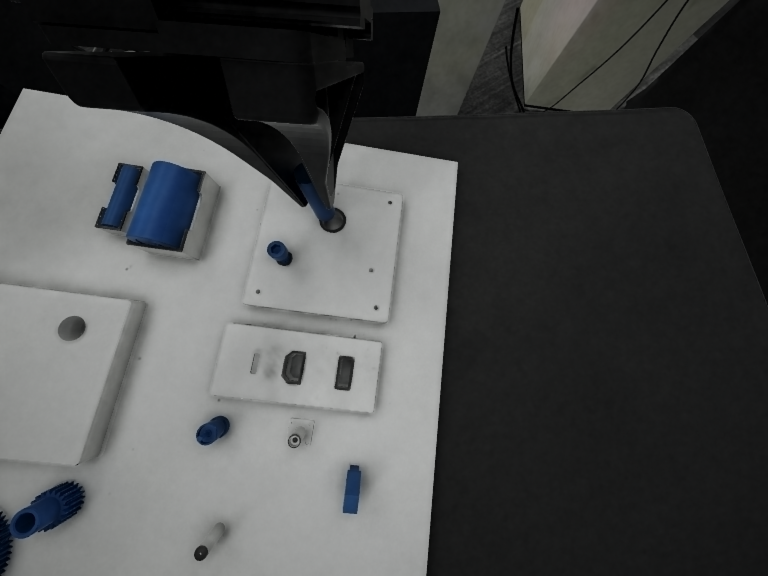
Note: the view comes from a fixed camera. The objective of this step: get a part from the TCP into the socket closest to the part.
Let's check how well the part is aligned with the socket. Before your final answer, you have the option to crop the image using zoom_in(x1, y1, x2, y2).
zoom_in(290, 170, 390, 270)
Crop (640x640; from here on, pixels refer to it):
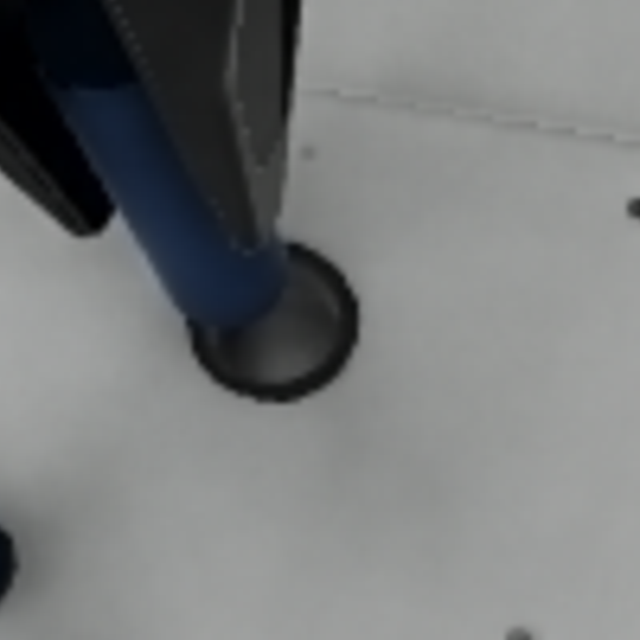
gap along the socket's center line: 4.1 mm
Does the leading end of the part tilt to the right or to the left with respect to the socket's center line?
right
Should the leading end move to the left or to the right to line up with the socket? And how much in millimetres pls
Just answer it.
right, 3.9 mm
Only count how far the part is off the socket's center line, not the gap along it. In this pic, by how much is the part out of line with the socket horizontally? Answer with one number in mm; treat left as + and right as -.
+3.9 mm
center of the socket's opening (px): [273, 319]
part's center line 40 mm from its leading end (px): [137, 83]
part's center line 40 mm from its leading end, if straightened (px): [166, 80]
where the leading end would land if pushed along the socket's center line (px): [231, 286]
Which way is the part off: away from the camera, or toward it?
away
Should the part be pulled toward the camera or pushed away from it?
pulled
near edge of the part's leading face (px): [243, 328]
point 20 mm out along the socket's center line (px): [251, 241]
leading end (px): [226, 271]
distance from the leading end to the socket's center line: 7.0 mm
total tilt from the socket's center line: 4°
